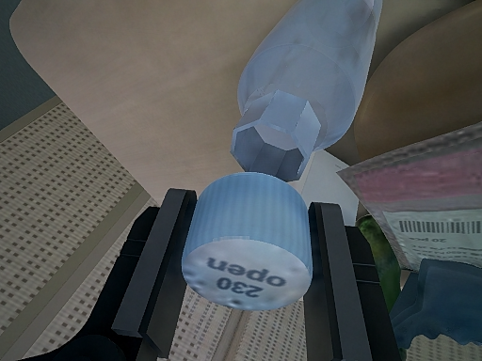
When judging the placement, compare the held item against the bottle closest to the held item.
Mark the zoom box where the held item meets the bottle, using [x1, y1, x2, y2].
[90, 70, 340, 320]
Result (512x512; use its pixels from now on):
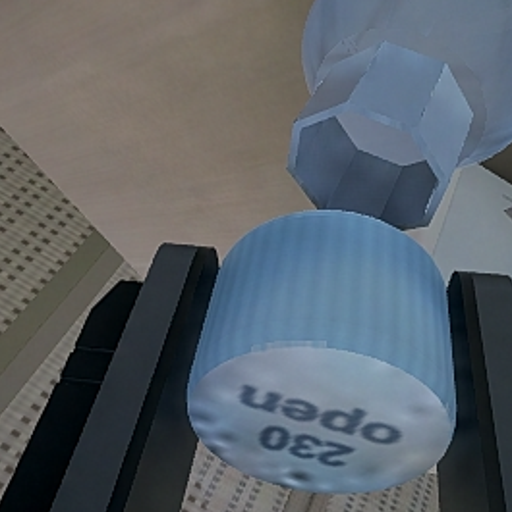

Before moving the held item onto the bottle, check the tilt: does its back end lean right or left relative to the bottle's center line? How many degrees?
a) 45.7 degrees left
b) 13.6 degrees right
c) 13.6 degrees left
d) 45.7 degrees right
b

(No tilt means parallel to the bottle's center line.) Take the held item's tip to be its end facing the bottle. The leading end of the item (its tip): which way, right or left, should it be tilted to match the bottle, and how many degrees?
Right, 13.6°

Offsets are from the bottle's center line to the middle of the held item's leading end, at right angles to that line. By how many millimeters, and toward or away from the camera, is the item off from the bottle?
5.3 mm away from the camera.

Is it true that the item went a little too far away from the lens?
Yes

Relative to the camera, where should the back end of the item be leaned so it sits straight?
Away from the camera

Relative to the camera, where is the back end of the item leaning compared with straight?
Toward the camera
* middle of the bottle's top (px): (362, 175)
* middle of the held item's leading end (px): (330, 296)
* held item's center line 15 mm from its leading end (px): (322, 380)
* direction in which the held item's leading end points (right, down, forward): [0.10, -0.62, 0.78]
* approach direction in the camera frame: [0.38, -0.70, 0.60]
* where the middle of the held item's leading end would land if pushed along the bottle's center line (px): (373, 204)
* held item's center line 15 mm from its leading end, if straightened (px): (289, 383)
